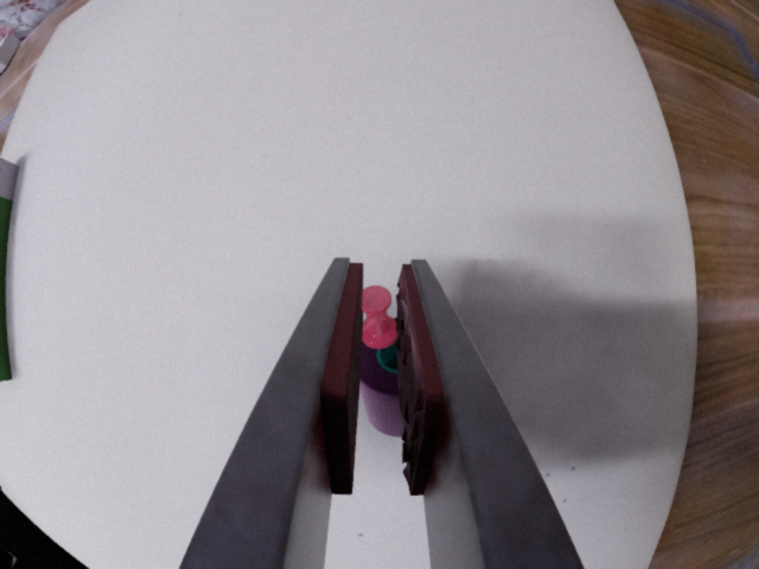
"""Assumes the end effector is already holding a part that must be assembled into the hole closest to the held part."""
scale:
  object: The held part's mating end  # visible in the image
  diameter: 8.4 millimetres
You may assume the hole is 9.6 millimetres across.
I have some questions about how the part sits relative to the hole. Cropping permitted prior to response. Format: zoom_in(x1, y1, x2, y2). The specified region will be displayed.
zoom_in(330, 260, 450, 380)
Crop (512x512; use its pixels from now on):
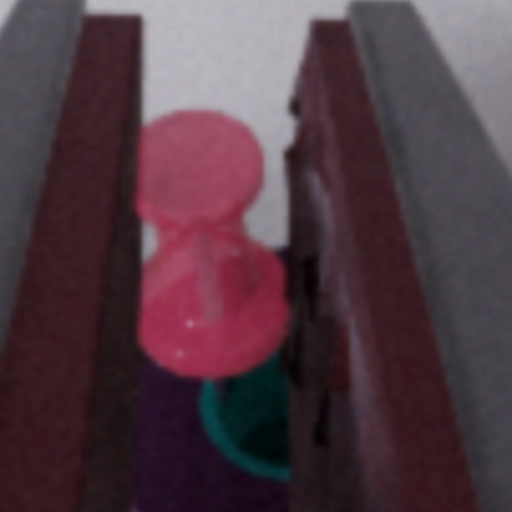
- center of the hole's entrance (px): (292,399)
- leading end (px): (226,407)
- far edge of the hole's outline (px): (287,336)
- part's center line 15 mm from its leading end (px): (205,264)
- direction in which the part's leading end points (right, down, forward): [0.08, 0.67, 0.73]
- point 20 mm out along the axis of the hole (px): (286,199)
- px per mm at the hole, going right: 16.2
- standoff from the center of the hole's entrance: 0.13 cm
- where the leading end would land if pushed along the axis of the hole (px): (227,418)
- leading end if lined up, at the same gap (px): (291,389)
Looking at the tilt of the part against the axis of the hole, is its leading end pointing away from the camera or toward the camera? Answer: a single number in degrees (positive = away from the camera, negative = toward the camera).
0.1
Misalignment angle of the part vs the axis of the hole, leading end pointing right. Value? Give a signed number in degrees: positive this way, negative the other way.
1.1
